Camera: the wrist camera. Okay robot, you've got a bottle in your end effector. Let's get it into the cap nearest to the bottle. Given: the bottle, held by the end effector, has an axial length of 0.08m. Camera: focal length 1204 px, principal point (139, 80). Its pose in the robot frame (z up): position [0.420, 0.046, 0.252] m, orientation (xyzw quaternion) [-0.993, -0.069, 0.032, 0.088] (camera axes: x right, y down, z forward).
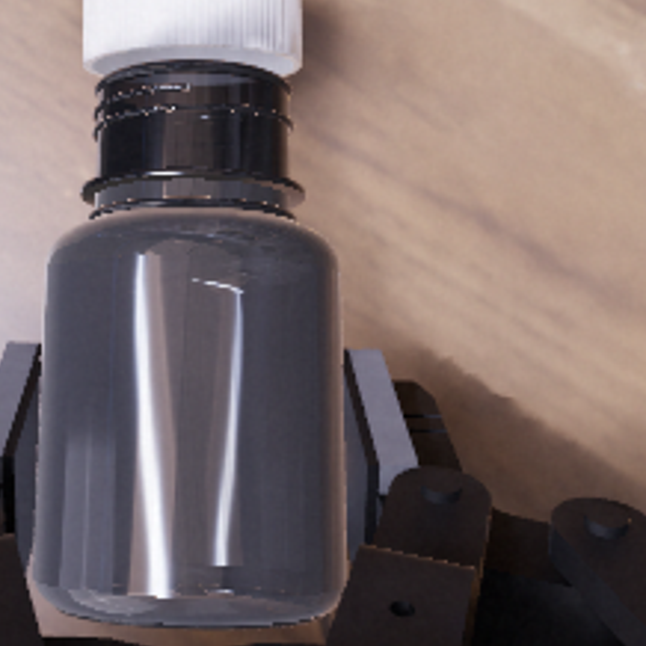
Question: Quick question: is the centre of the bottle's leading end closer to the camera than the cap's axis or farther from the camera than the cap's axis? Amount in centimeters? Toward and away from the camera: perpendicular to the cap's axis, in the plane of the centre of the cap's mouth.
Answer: Hard to tell from this view: somewhere between 1.00 cm closer and 0.10 cm farther. I'd look again from closer, or from another side.
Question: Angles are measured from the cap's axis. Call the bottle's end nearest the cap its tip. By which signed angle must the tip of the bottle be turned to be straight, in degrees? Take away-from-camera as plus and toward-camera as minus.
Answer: -6°
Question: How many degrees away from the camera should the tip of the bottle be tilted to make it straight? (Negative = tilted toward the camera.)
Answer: -6°
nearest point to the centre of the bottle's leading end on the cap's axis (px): (192, 88)
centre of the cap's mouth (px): (192, 66)
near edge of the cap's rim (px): (192, 45)
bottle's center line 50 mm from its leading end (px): (191, 398)
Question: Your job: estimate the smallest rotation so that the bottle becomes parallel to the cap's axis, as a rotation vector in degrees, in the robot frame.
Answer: [6, 1, 0]
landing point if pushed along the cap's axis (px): (192, 65)
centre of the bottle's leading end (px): (193, 86)
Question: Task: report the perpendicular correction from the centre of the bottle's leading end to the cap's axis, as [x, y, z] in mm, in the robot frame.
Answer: [-0.1, 0.0, -1.5]
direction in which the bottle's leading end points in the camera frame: [0.02, -0.96, 0.29]
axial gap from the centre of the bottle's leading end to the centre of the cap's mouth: 0.37 cm
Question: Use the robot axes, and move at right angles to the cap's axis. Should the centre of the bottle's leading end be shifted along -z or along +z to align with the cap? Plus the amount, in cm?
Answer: Can't tell exactly from this view: somewhere between 0.80 cm -z and 0.40 cm +z. A closer look or another angle would help.
